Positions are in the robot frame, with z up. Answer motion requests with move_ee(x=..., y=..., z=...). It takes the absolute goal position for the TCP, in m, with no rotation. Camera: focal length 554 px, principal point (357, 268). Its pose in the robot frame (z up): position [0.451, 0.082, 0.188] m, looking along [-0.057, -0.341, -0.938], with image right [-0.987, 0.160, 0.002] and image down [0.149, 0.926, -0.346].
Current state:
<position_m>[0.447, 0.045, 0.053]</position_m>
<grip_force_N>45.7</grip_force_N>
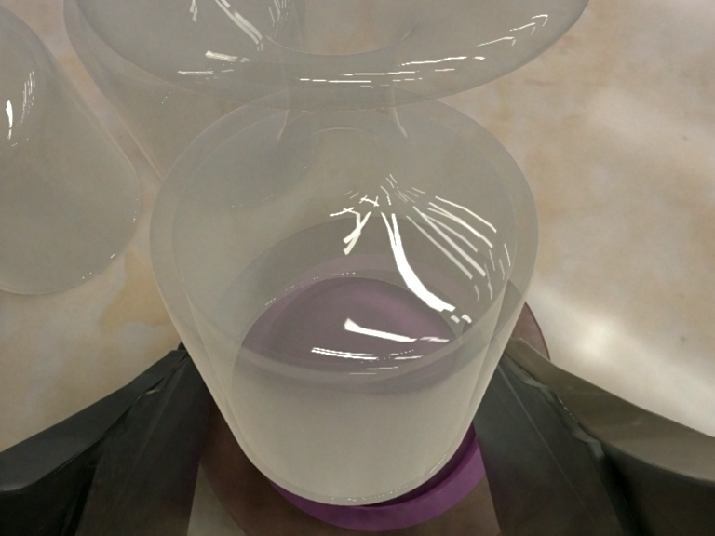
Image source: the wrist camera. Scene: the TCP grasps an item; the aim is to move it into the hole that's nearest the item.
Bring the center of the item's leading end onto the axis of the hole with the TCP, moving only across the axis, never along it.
move_ee(x=0.441, y=0.046, z=0.053)
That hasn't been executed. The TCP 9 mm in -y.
move_ee(x=0.447, y=0.036, z=0.053)
